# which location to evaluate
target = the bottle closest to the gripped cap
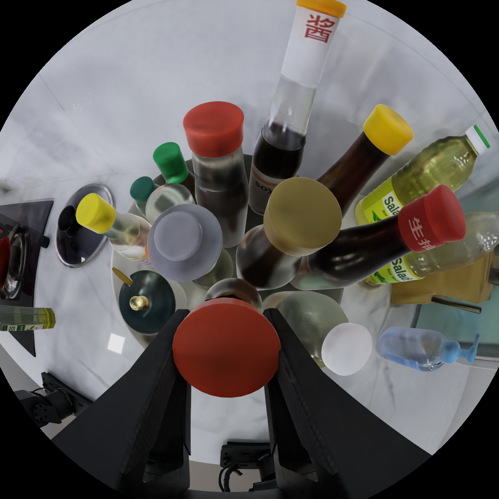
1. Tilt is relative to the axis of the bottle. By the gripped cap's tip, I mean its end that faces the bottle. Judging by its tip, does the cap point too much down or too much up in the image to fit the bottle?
up
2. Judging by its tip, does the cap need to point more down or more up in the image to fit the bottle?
down
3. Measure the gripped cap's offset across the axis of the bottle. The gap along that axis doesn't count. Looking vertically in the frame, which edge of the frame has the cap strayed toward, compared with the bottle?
The bottom edge
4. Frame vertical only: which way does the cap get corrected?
Toward the top
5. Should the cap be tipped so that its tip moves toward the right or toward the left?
Its tip should move toward the right.
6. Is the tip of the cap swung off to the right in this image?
No.
